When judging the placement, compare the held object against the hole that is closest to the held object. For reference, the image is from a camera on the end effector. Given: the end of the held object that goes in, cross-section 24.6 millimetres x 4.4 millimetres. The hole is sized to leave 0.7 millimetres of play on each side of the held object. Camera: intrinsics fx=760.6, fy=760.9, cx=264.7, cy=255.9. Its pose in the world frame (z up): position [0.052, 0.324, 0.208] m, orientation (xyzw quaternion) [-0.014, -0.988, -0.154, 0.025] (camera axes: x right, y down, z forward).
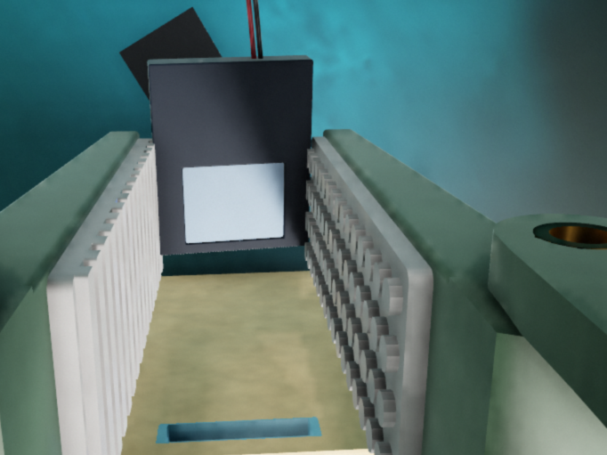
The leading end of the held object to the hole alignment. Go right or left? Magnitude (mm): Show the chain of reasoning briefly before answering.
Leading end at (233,245), hole at (238,429)
Gap along the axis ≈ 34.6 mm
Pushed straight in, it lands at (239,428)
Its miss has a component of 0.9 px right
Scale that way ≈ 5.55 px/mm
Offset = 0.9 / 5.55 = 0.2 mm
Final answer: left, 0.2 mm
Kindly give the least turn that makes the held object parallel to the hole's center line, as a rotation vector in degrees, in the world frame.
[7, 0, 1]
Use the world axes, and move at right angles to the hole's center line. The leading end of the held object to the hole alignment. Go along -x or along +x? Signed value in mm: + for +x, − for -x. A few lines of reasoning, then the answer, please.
Move right ≈ -0.2 mm, along [-1.00, 0.00, 0.00]
Move to the far side ≈ -0.4 mm, along [0.00, 0.00, -1.00]
x: -0.2 × -1.0 + -0.4 × 0.0 = 0.2 mm
Final answer: 0.2
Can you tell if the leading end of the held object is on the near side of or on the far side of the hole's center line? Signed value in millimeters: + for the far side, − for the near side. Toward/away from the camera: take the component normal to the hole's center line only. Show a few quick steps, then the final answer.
Leading end at (233,245), hole at (238,429)
Gap along the axis ≈ 34.6 mm
Pushed straight in, it lands at (239,428)
Its miss has a component of 1.2 px to the far side
Scale that way ≈ 2.88 px/mm
Offset = 1.2 / 2.88 = 0.4 mm
Final answer: 0.4
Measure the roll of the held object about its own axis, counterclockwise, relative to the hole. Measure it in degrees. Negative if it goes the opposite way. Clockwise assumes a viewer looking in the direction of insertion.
6
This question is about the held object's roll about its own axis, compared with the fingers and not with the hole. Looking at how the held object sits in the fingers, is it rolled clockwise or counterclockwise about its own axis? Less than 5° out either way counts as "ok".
counterclockwise
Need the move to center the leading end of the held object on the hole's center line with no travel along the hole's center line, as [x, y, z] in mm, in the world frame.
[0.2, 0.0, 0.4]
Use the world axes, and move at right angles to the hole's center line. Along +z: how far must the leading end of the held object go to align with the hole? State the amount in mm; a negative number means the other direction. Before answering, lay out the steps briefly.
Move right ≈ -0.2 mm, along [-1.00, 0.00, 0.00]
Move to the far side ≈ -0.4 mm, along [0.00, 0.00, -1.00]
z: -0.2 × 0.0 + -0.4 × -1.0 = 0.4 mm
Final answer: 0.4
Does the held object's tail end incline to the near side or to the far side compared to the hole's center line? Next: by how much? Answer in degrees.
near side, 7°
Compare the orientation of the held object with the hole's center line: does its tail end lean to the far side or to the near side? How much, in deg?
near side, 7°
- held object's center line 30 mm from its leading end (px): (230,62)
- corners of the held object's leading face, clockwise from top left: (158,244), (303,235), (308,245), (159,255)
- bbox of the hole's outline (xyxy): [165, 418, 312, 442]
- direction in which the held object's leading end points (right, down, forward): [0.00, 0.91, 0.41]
